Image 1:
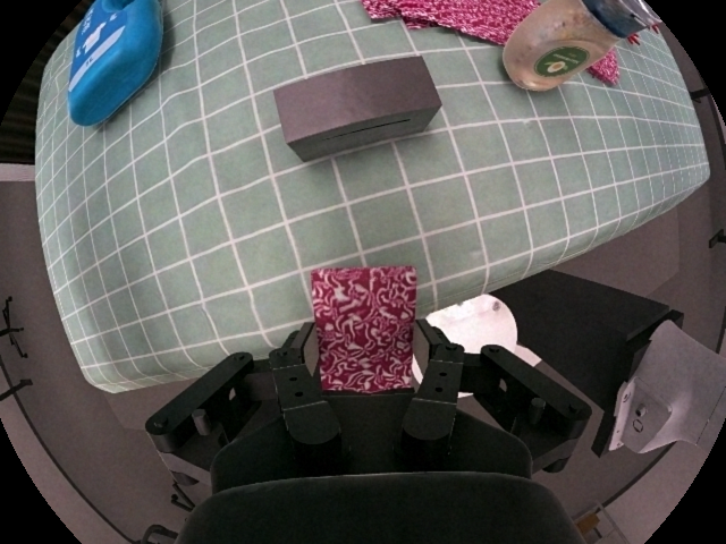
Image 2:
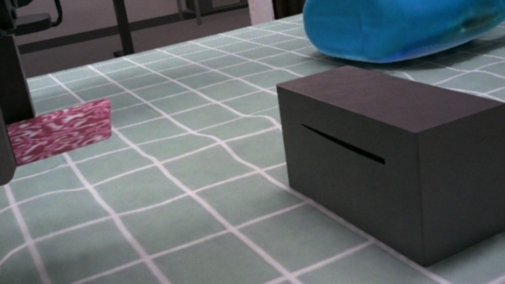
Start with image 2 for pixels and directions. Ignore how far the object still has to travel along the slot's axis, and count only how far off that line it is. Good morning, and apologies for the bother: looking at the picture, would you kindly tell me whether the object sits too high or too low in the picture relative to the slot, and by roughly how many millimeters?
Too high, by 33.7 mm

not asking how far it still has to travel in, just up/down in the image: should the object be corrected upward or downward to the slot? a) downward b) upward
a

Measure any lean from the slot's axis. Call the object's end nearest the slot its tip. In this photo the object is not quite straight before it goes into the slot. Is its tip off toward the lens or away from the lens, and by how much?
Toward the lens, 15°

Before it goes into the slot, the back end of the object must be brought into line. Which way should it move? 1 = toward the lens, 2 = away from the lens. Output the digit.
1

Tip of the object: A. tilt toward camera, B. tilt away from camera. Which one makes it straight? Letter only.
B

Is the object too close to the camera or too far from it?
Too far
